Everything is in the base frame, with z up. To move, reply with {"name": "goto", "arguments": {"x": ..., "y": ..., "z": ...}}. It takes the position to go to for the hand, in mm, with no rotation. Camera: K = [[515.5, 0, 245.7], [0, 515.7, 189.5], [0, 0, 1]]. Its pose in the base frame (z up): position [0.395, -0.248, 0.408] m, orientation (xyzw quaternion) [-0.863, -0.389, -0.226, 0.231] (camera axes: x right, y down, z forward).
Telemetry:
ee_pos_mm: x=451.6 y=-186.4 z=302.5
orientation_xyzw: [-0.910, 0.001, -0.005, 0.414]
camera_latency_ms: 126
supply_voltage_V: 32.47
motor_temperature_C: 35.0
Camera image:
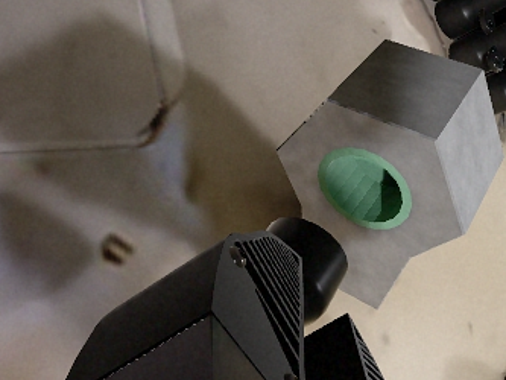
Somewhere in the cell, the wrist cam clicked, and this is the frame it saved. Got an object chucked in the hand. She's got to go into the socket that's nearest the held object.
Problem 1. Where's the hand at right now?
x=451.6 y=-186.4 z=302.5
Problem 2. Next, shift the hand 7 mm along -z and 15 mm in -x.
{"name": "goto", "arguments": {"x": 436.6, "y": -186.4, "z": 295.5}}
